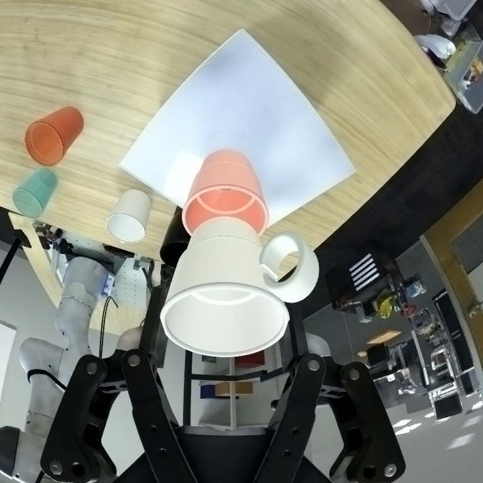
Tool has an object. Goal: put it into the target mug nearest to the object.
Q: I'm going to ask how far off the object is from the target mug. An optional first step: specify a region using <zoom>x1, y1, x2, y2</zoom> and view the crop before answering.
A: <zoom>70, 170, 350, 450</zoom>
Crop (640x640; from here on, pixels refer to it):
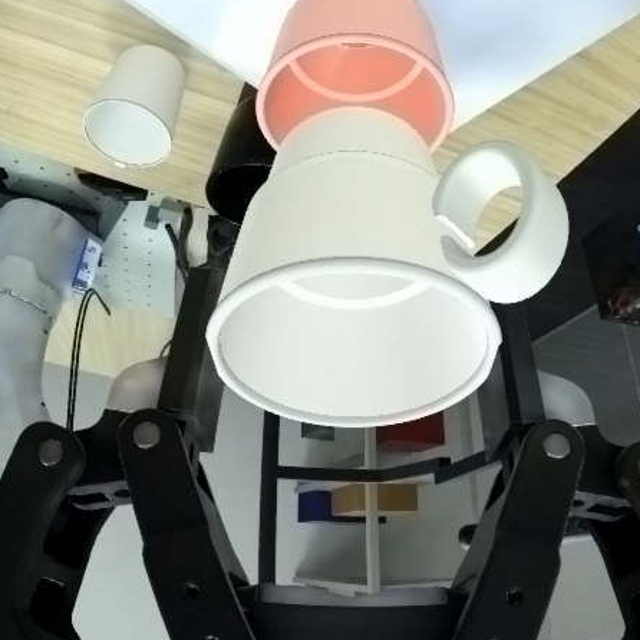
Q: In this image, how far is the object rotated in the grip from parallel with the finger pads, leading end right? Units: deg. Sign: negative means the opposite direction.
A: -1
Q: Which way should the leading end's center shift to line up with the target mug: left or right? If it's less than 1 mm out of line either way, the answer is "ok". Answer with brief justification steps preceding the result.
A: Leading end at (353, 171), target mug at (355, 117)
Gap along the axis ≈ 18.1 mm
Pushed straight in, it lands at (354, 128)
Its miss has a component of 0.2 px left
Scale that way ≈ 3.18 px/mm
Offset = 0.2 / 3.18 = 0.1 mm
Final answer: ok
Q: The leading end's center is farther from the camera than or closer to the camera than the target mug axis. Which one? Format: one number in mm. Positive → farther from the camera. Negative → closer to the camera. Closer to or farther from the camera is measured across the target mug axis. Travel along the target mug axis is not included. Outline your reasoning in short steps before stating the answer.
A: Leading end at (353, 171), target mug at (355, 117)
Gap along the axis ≈ 18.1 mm
Pushed straight in, it lands at (354, 128)
Its miss has a component of 10.5 px farther from the camera
Scale that way ≈ 2.25 px/mm
Offset = 10.5 / 2.25 = 4.7 mm
Final answer: 4.7
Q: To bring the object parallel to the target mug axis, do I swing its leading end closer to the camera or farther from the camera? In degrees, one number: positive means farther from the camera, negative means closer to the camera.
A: -12
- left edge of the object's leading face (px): (275, 170)
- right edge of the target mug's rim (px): (446, 119)
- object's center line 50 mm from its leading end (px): (353, 304)
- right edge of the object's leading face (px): (432, 172)
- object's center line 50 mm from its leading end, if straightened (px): (352, 328)
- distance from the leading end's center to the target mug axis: 4.7 mm
